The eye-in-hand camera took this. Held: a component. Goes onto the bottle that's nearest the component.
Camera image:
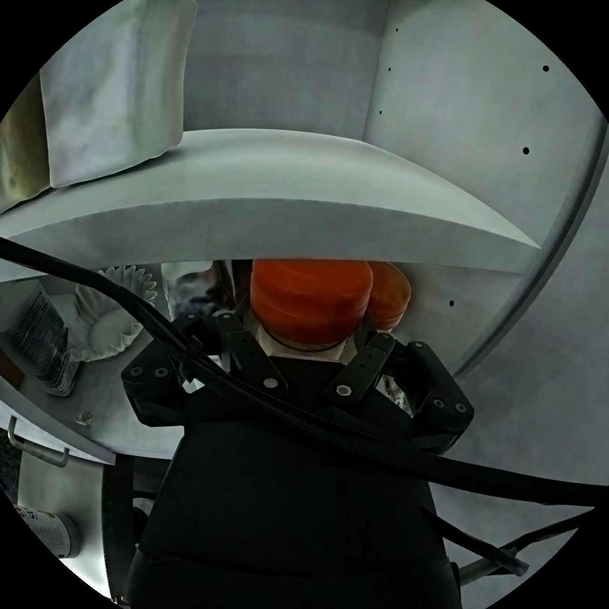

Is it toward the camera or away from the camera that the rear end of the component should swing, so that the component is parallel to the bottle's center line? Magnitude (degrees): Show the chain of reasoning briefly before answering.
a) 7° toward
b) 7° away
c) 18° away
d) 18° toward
Lower end at [307, 302]
30 mm back along its center line: [314, 262]
If it were straight, that would be at [314, 265]
The difference has a component of 3.3 px away from the camera
At about 0.95 px/mm, that's 3.3 / 0.95 = 3.5 mm
Its rear end leans asin(3.5 / 30) = 7° that way, so its lower end points toward the camera
Answer: a

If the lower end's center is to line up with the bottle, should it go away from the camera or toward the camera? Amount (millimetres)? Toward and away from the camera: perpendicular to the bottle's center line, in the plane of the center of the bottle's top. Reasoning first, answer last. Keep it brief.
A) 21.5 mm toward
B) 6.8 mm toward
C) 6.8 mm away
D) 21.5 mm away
Lower end at [307, 302], bottle at [305, 312]
Gap along the axis ≈ 16.3 mm
Pushed straight on, it lands at [303, 319]
Its miss has a component of 6.9 px toward the camera
Scale that way ≈ 1.01 px/mm
Offset = 6.9 / 1.01 = 6.8 mm
Answer: C

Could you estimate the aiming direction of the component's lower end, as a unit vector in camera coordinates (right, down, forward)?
[-0.14, 0.79, 0.60]

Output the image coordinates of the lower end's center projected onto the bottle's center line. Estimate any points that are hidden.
[309, 296]

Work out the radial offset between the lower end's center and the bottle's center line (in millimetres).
6.9
